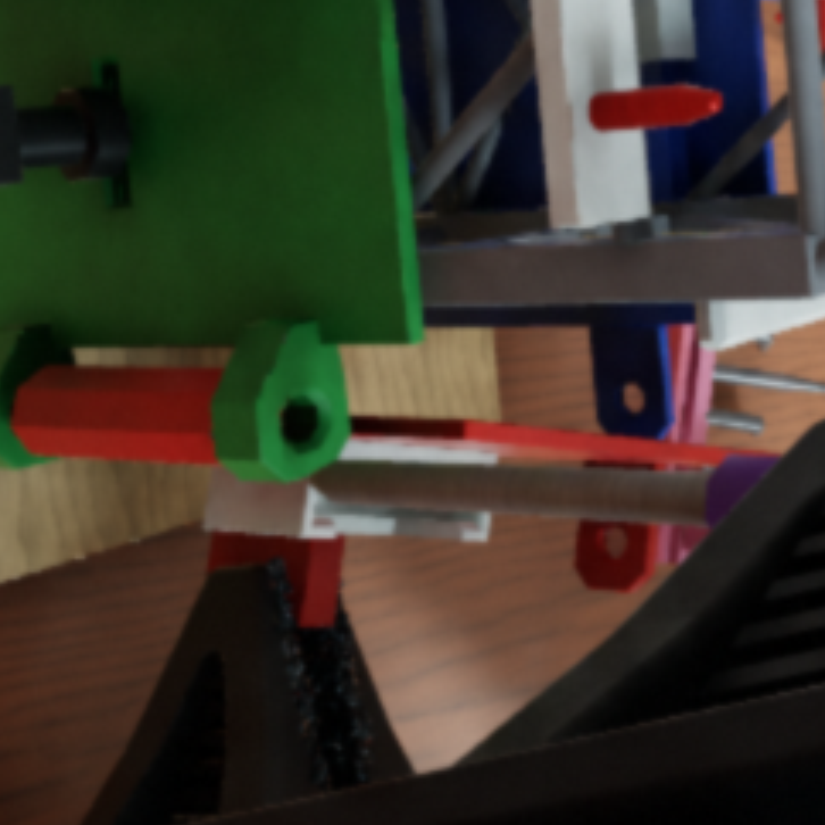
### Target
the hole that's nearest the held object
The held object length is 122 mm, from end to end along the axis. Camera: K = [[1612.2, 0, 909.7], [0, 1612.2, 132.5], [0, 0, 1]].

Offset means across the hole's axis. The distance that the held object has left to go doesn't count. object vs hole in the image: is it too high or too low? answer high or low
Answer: low
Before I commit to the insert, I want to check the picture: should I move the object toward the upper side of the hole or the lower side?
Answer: Move it toward the upper side in the picture.
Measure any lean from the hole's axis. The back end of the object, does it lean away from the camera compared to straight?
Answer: No
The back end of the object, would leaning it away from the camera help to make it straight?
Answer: Yes
